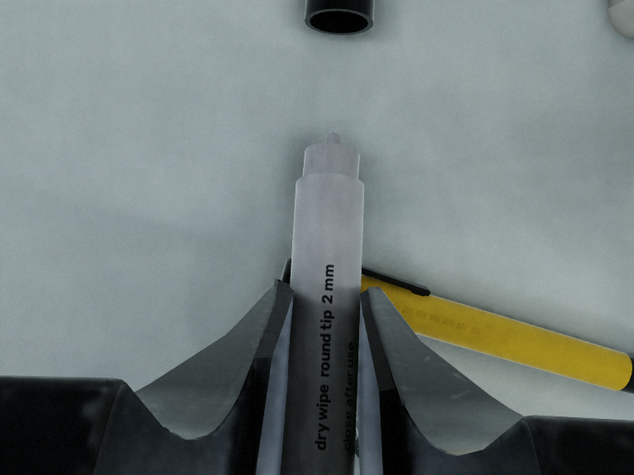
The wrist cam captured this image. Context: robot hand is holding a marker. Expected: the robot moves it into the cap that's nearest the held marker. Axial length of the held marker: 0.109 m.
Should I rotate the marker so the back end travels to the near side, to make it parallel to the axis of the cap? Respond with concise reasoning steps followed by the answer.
If it were straight, the marker would be seen about 78° from end-on
It's seen about 66° from end-on
Its back end leans 78 - 66 = 12° to the near side, so its leading end points to the far side
Final answer: No
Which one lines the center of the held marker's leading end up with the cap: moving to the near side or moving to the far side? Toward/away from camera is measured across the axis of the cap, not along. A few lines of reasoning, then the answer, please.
Leading end at x=334, y=132, cap at x=338, y=22
Gap along the axis ≈ 27.5 mm
Pushed straight in, it lands at x=339, y=17
Its miss has a component of 5.0 px to the near side
Scale that way ≈ 1.61 px/mm
Offset = 5.0 / 1.61 = 3.1 mm
Final answer: Far side
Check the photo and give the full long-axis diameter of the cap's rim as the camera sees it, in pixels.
58 px
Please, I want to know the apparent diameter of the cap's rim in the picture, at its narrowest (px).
22 px
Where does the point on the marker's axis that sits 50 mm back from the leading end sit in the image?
x=324, y=348
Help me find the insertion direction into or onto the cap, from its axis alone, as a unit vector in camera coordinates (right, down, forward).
[0.05, -1.00, 0.05]
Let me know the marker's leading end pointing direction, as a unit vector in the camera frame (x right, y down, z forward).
[0.05, -0.96, 0.26]
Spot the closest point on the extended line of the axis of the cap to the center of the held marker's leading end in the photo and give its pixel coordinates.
x=333, y=135
